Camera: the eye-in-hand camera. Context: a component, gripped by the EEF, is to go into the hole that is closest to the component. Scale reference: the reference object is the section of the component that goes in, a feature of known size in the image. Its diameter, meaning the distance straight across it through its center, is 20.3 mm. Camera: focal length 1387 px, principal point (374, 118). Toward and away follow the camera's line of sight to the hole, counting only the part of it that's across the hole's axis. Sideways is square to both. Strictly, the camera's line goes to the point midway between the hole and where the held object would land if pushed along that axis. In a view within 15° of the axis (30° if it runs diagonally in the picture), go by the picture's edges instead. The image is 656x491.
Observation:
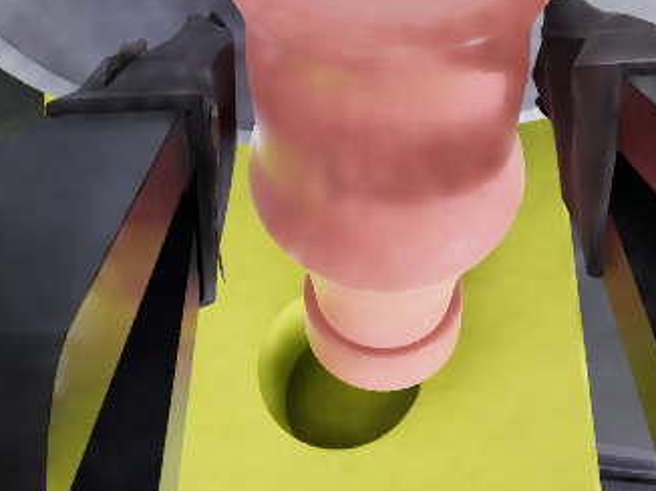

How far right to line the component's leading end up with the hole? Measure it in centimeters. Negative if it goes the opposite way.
-0.76
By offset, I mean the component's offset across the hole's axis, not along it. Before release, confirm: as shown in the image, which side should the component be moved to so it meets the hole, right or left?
Left
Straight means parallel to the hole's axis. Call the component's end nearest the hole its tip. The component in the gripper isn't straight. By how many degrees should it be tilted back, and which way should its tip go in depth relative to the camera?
7°, tip away from the camera
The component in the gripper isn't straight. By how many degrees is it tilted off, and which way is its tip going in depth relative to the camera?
7°, tip toward the camera
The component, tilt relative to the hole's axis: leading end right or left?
Left
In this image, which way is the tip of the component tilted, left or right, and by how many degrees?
Left, 14 degrees
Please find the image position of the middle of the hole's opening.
(340, 364)
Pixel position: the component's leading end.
(382, 325)
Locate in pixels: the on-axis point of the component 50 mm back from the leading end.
(386, 87)
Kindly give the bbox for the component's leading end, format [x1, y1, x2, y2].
[306, 260, 458, 395]
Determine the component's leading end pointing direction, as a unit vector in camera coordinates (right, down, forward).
[0.00, 0.61, 0.79]
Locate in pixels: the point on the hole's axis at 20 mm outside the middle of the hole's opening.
(312, 322)
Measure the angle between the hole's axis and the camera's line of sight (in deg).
18°
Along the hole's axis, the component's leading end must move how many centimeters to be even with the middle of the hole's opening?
0.70 cm
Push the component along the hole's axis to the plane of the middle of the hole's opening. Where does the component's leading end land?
(390, 340)
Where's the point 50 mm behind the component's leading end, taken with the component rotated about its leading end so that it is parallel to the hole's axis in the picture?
(309, 181)
